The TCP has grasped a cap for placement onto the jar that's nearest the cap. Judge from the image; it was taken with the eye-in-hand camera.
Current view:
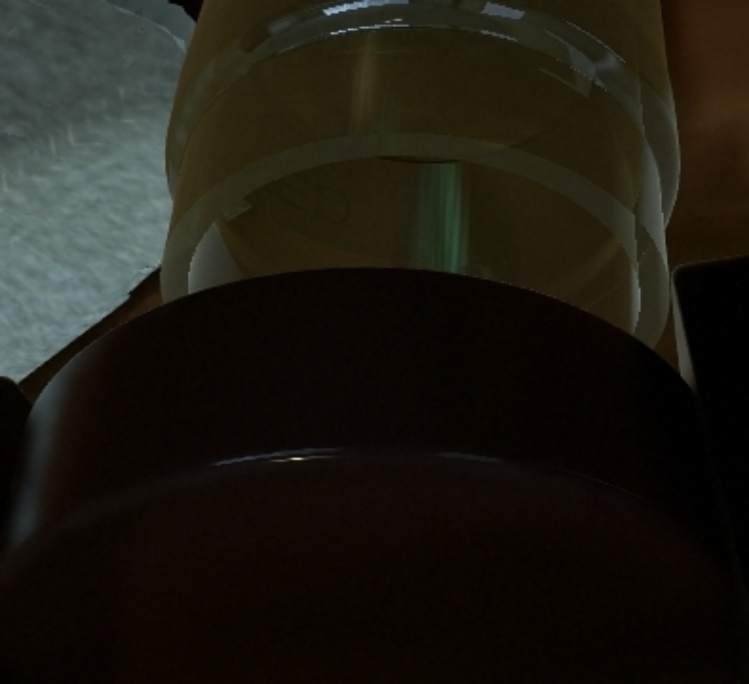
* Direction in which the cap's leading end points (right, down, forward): [0.02, -0.75, 0.66]
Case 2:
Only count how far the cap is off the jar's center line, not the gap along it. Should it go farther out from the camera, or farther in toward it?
Farther out from the camera, 4.7 mm.
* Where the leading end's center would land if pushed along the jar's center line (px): (386, 275)
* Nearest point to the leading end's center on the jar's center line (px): (394, 539)
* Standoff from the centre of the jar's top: 18.9 mm
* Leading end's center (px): (366, 503)
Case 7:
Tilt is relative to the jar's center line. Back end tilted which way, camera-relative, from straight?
Toward the camera.
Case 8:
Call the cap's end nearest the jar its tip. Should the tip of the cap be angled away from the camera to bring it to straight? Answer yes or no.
no
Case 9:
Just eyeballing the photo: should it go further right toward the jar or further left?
It should go further right.
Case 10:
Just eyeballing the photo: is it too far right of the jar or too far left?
It's too far left.
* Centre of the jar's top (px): (410, 315)
